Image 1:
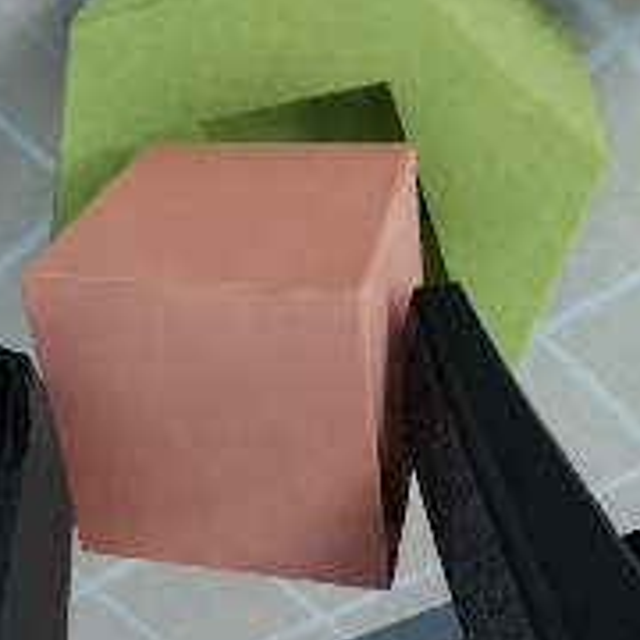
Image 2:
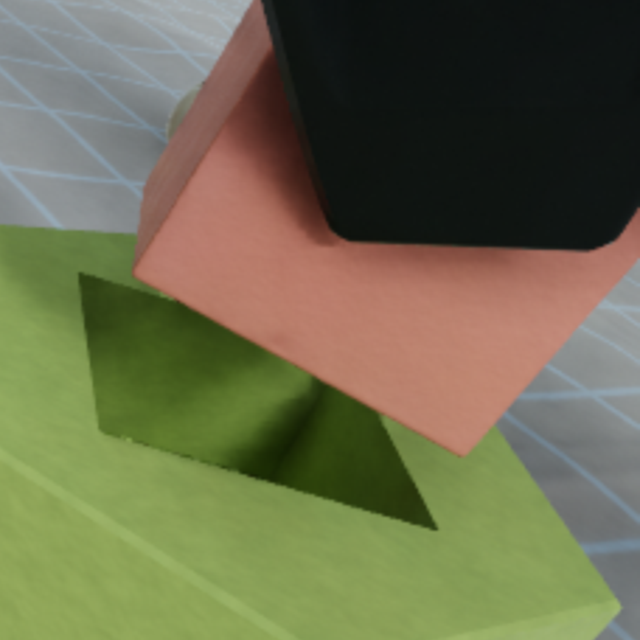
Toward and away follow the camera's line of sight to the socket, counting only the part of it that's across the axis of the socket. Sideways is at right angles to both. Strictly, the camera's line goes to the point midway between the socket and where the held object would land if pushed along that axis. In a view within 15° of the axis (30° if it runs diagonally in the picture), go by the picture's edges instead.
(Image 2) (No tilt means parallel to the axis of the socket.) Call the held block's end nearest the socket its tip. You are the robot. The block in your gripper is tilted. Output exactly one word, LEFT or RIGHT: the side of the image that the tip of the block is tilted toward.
LEFT

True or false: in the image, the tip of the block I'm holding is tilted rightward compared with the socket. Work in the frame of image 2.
False

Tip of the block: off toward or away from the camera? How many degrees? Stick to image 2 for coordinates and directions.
Toward, 6°

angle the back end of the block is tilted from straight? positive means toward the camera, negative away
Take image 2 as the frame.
-6°

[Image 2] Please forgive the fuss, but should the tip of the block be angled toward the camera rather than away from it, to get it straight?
No
